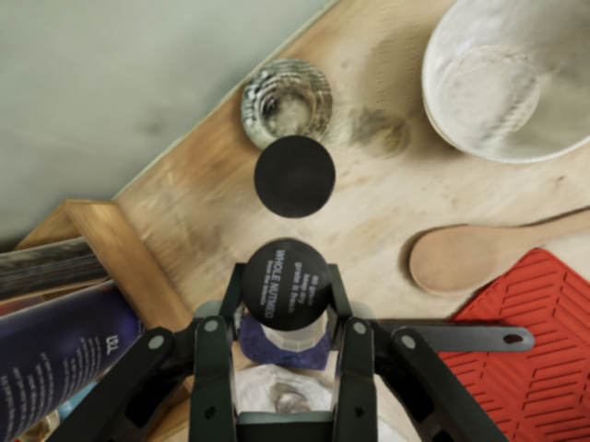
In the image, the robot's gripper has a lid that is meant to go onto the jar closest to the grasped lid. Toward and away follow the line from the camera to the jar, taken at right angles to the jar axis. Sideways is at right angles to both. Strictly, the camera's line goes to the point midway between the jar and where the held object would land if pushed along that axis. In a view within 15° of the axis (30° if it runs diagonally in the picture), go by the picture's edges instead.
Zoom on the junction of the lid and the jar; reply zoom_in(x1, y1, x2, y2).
zoom_in(180, 130, 450, 400)
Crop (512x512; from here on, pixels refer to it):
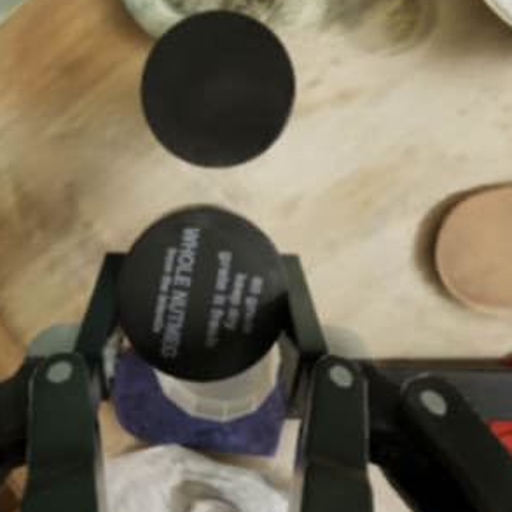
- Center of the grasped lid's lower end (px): (202, 282)
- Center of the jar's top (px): (214, 360)
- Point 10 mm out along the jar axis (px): (209, 376)
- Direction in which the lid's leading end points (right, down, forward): [-0.07, -0.02, 1.00]
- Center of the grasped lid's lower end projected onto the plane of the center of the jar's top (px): (206, 274)
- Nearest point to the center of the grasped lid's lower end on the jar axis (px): (210, 374)
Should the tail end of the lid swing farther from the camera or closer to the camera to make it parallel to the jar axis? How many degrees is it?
Farther, 6 deg
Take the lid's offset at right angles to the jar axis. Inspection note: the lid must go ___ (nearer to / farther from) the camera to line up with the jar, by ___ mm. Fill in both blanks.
Farther from, 27 mm
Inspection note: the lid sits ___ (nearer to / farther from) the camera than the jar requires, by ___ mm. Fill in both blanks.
Nearer to, 27 mm
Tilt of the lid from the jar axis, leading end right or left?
Left
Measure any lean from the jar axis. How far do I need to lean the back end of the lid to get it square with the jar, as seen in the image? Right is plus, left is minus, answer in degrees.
-10°
